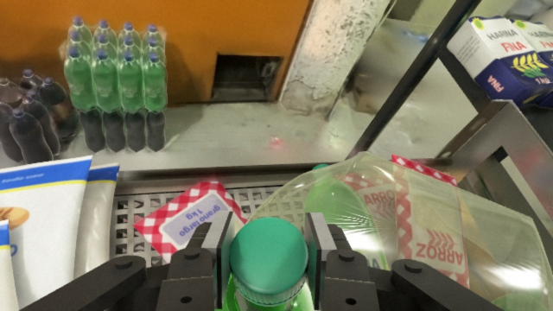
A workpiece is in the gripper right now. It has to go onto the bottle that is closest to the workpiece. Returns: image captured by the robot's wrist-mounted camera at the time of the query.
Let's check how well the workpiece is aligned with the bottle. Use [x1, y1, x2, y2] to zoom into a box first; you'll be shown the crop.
[170, 171, 310, 311]
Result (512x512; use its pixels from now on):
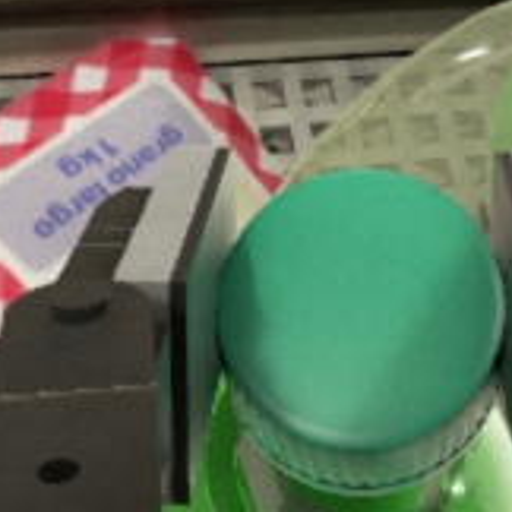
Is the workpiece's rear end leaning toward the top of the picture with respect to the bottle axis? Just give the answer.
no
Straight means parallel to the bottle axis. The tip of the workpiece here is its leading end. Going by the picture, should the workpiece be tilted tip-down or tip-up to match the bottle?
tip-down
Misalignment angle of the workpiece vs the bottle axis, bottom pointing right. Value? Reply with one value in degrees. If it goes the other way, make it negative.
+14
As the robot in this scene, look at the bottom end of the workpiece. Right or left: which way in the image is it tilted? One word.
right
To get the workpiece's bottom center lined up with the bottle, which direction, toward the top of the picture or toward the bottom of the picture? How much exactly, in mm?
5.2 mm down
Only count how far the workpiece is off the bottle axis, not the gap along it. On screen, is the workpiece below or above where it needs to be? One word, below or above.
above
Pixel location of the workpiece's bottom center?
(364, 348)
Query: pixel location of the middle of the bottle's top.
(366, 420)
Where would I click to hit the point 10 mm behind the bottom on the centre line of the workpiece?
(362, 318)
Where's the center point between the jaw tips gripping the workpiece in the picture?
(363, 250)
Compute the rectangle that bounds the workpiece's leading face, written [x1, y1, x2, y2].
[224, 218, 502, 495]
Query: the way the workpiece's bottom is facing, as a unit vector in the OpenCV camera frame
[0.01, 0.57, 0.82]
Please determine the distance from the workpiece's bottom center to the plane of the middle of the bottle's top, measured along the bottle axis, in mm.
8.1
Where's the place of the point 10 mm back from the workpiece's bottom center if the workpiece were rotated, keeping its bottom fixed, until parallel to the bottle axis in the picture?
(385, 315)
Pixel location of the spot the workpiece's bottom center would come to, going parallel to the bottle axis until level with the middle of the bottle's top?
(348, 373)
